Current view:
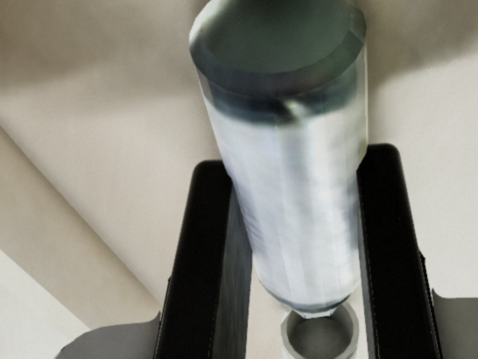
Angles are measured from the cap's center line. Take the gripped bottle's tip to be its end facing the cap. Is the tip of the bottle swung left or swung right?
It's swung right.

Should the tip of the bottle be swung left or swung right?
It should be swung left.

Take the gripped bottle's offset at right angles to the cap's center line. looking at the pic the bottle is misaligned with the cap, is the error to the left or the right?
to the left

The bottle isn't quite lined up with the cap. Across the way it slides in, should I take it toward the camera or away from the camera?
toward

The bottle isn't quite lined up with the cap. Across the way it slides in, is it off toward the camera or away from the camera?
away

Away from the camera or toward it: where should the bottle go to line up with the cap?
Toward it
